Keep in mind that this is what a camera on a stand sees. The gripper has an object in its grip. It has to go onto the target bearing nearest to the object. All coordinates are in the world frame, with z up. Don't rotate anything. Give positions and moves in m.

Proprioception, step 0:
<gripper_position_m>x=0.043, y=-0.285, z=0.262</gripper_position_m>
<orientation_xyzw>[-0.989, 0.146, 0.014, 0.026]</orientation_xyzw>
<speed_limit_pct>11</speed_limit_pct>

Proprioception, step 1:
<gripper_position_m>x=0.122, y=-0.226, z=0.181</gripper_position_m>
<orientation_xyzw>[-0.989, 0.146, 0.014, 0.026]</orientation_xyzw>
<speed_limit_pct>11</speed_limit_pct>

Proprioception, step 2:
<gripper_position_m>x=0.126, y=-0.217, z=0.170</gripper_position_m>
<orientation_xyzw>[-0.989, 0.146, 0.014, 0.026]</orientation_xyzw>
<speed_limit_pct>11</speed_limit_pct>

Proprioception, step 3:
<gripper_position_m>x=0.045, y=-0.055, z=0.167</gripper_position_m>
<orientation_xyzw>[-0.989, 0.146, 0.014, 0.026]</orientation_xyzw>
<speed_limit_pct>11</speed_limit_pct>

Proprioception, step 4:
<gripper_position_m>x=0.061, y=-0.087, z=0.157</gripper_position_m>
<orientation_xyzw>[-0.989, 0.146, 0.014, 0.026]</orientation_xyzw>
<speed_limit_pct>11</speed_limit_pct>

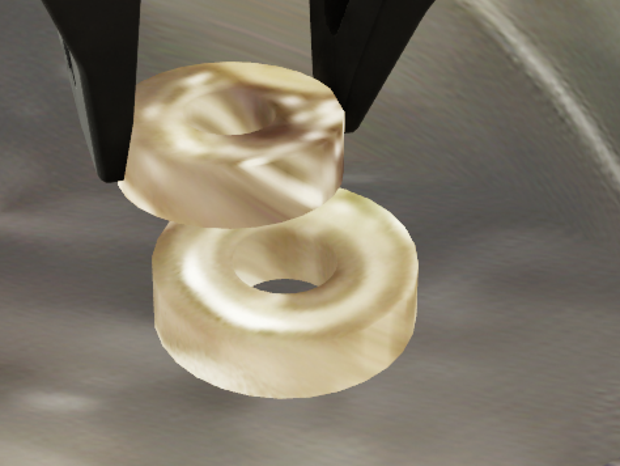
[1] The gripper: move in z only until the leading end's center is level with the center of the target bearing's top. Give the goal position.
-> x=0.061, y=-0.087, z=0.145
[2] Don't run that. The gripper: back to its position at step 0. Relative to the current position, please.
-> x=-0.018, y=-0.198, z=0.105
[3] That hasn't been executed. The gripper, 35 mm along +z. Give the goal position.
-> x=0.061, y=-0.087, z=0.192
